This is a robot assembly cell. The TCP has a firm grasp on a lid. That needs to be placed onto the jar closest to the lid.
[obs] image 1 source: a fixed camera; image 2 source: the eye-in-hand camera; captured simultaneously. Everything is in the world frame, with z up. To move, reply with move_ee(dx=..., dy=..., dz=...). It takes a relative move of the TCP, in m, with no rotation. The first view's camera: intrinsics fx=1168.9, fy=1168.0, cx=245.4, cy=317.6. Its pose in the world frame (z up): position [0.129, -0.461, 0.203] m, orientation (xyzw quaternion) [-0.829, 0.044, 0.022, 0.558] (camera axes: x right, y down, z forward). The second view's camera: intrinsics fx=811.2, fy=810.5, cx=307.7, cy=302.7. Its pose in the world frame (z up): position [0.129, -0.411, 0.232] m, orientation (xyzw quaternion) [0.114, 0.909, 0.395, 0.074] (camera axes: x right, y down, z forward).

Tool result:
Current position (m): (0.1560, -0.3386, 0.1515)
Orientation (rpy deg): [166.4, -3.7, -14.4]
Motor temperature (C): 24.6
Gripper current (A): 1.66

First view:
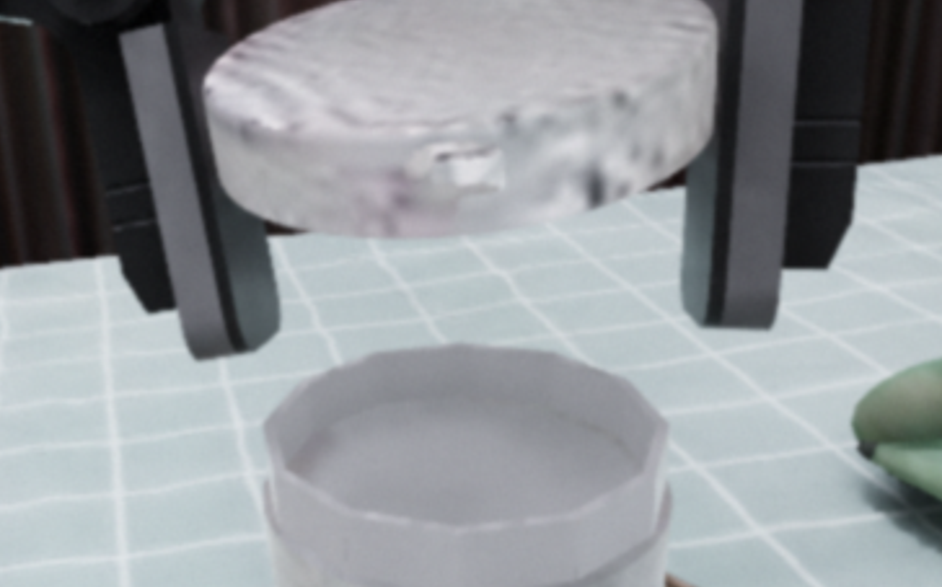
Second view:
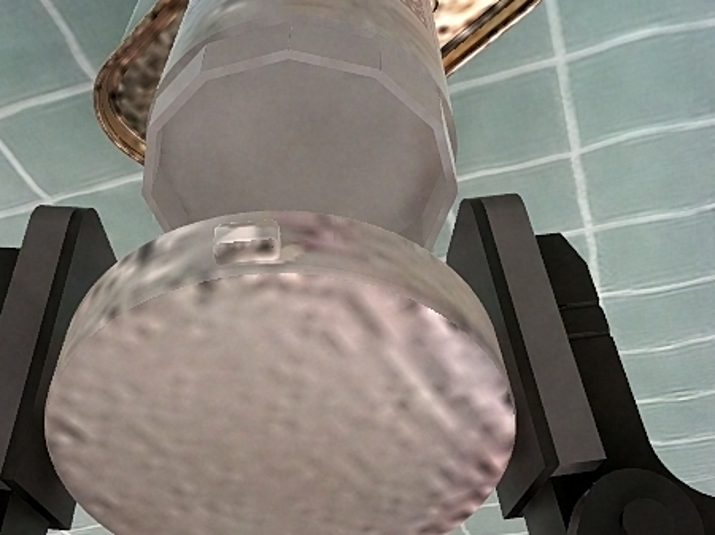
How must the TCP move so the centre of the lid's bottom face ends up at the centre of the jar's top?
move_ee(dx=-0.0008, dy=-0.0023, dz=-0.0357)

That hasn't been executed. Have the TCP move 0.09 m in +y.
move_ee(dx=0.0000, dy=0.0900, dz=0.0000)
